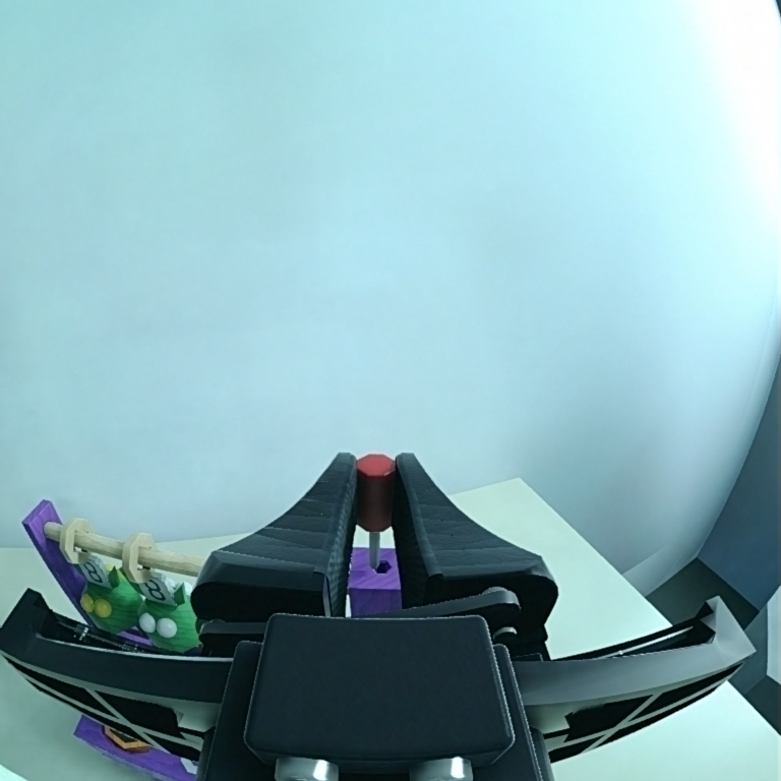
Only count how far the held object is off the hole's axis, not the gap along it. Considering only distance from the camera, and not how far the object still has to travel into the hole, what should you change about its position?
Move it farther from the camera

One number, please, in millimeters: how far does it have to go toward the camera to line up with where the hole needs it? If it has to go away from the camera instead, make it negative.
-2.8 mm

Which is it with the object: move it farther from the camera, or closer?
Move it farther from the camera, 2.8 mm.

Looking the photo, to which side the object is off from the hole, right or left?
Left

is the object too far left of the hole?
yes
